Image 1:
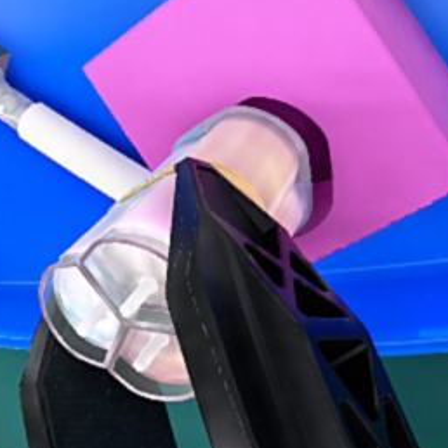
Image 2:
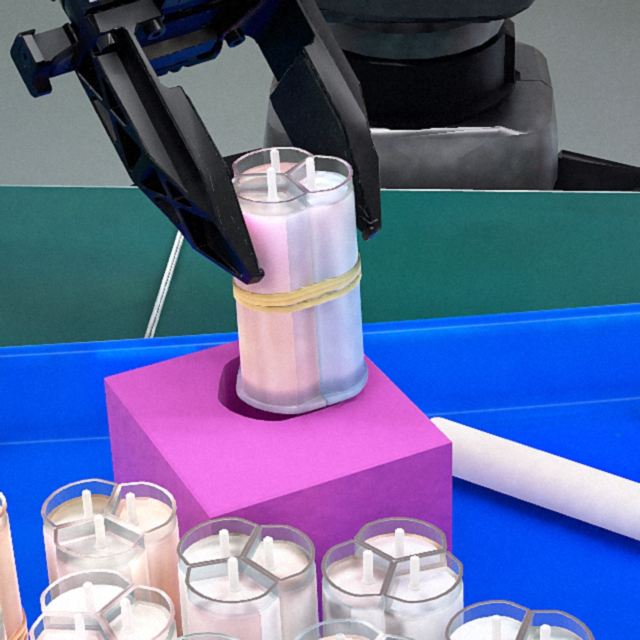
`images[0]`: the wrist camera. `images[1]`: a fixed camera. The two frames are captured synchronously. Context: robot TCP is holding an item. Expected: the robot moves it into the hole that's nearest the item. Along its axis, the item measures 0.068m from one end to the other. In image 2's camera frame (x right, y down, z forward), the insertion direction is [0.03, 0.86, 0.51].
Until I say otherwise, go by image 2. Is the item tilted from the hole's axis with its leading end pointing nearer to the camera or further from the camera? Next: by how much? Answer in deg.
1° nearer
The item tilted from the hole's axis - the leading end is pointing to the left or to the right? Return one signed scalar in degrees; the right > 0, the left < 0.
1
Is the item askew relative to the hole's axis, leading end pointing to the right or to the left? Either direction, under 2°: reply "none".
none
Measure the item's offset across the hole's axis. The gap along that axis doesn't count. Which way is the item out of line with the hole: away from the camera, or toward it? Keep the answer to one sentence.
It is out of line away from the camera.
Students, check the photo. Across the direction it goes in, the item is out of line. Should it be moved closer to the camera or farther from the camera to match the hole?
Closer
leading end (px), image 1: (243, 178)
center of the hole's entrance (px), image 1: (261, 172)
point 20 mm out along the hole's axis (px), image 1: (234, 205)
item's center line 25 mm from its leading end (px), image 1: (207, 223)
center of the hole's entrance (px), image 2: (282, 382)
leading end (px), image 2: (299, 377)
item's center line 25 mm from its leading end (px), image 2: (294, 300)
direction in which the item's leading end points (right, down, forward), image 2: [0.05, 0.86, 0.50]
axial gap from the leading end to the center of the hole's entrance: 1 mm
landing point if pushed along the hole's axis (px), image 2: (299, 379)
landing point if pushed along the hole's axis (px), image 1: (244, 176)
